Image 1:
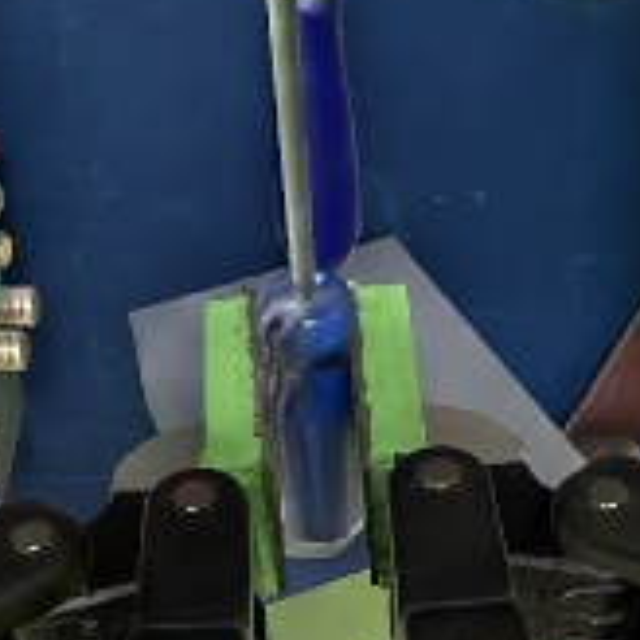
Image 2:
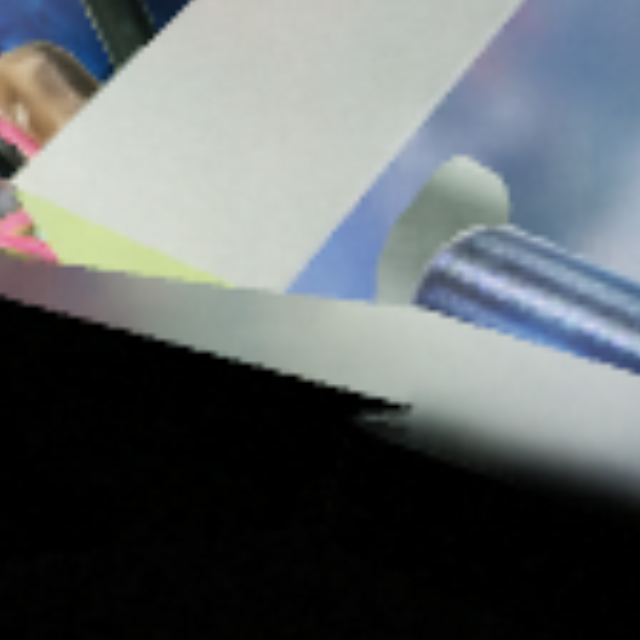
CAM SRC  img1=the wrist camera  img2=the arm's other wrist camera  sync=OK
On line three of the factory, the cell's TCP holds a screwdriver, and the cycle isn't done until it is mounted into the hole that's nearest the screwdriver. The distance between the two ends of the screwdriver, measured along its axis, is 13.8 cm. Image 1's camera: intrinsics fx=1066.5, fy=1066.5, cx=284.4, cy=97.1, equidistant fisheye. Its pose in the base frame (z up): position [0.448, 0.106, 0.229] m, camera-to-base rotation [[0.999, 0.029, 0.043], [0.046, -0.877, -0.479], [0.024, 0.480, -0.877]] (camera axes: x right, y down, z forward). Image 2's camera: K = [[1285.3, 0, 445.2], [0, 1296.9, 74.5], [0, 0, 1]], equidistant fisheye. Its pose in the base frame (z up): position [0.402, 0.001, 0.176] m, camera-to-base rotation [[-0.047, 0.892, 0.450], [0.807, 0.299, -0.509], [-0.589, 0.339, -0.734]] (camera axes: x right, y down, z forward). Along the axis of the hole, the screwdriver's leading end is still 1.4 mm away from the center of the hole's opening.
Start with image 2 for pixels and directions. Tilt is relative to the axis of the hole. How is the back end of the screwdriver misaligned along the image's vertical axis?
Tilted down

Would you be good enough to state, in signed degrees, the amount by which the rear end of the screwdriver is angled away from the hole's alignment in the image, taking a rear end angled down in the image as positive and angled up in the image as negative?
+5°

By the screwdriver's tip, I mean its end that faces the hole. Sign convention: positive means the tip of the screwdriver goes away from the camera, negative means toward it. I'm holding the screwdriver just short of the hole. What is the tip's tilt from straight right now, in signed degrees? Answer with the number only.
7

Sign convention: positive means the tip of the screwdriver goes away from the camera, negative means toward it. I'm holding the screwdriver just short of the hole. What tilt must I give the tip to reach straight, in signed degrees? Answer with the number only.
-7
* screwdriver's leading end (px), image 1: (321, 515)
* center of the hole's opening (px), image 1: (310, 517)
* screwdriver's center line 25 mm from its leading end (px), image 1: (315, 437)
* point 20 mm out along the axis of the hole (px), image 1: (305, 444)
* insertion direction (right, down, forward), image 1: [0.06, 0.87, 0.48]
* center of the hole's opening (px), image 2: (445, 273)
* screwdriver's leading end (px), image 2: (453, 303)
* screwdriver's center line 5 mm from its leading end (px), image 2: (499, 325)
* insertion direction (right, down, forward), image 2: [-0.81, -0.21, 0.55]
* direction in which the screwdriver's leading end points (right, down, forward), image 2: [-0.72, -0.24, 0.66]
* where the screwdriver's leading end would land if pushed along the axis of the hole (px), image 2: (440, 298)
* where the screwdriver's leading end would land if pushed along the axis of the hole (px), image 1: (321, 519)
